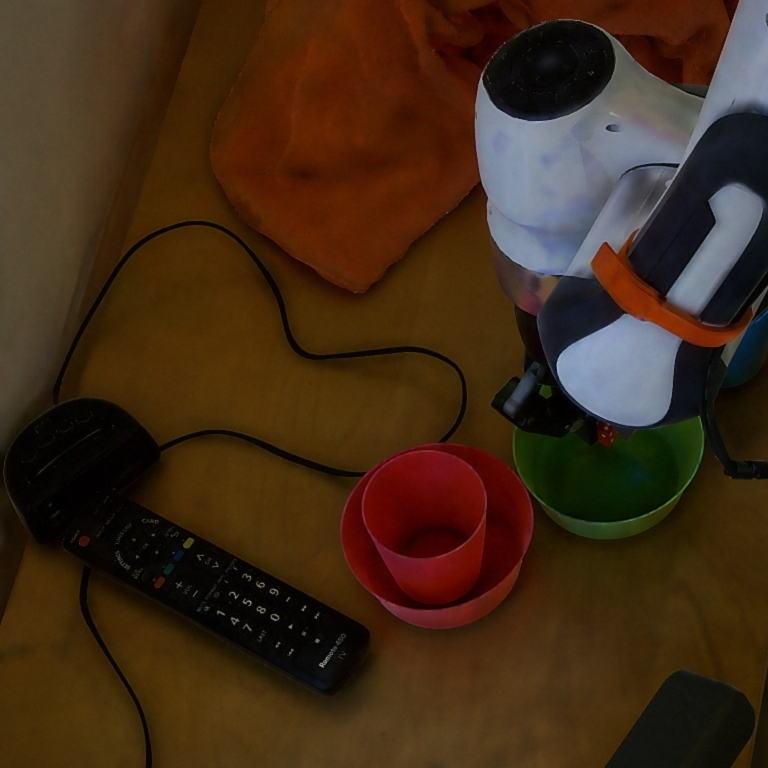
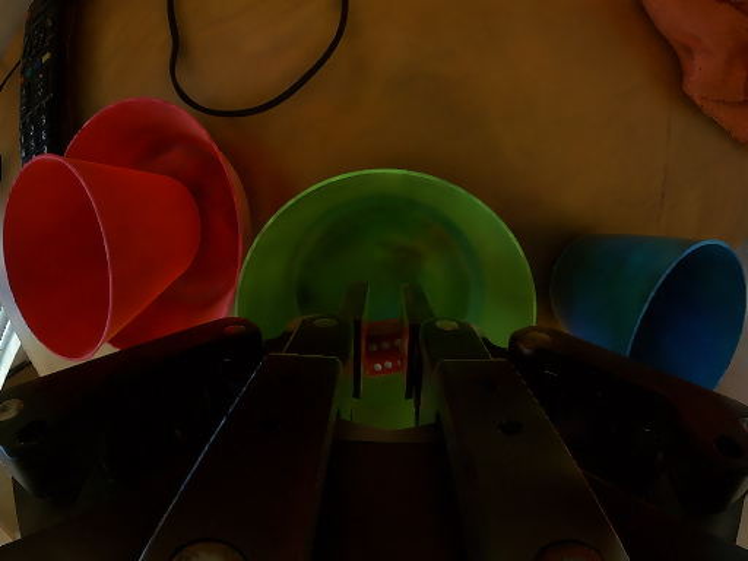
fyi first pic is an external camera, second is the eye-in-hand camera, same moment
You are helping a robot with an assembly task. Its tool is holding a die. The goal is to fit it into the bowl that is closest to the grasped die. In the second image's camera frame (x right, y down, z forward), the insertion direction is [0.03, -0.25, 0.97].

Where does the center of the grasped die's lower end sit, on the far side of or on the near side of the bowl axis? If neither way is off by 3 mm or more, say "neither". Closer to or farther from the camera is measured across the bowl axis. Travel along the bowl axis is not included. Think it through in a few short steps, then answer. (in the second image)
The second image: leading end at (386, 337), bowl at (385, 333)
The first image: leading end at (606, 433), bowl at (607, 440)
Let g be the gap along the axis, d the offset away from the second image's camera, and s the offset to the right in the second image
s ≈ 0.4 mm
In the second image it looks 1.4 mm out along the axis: 0.4 g + 0.92 d = 1.4
In the first image it looks 4.6 mm out along the axis: 0.51 g - 0.64 d + 0.57 s = 4.6
Solving: g = 6.8 mm, d = -1.4 mm
=> neither

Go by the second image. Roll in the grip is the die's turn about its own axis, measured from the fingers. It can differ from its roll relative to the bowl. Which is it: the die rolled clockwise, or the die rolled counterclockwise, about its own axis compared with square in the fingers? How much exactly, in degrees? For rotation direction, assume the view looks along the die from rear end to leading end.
counterclockwise, 13°

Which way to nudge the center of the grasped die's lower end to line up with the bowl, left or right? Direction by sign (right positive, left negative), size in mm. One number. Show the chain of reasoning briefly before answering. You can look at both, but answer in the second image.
Leading end at (386, 337), bowl at (385, 333)
Gap along the axis ≈ 6.8 mm
Pushed straight in, it lands at (386, 330)
Its miss has a component of 1.2 px right
Scale that way ≈ 2.68 px/mm
Offset = 1.2 / 2.68 = 0.4 mm
=> -0.4

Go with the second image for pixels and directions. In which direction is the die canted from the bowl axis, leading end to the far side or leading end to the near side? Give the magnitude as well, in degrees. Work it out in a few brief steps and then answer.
If it were straight, the die would be seen about 24° from end-on
It's seen about 24° from end-on
Its rear end leans 24 - 24 = 0°
=> 0°
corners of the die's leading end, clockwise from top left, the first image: (602, 419), (622, 429), (609, 447), (589, 438)
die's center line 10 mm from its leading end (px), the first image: (604, 425)
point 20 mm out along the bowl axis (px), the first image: (605, 424)
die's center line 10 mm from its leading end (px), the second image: (386, 350)
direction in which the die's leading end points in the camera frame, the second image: [0.04, -0.25, 0.97]
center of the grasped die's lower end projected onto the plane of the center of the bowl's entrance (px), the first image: (606, 439)

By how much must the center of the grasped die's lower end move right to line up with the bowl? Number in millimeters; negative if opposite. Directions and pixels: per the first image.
0.6

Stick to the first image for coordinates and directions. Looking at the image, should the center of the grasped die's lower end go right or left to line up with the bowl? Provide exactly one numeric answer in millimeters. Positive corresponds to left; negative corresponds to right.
-0.6
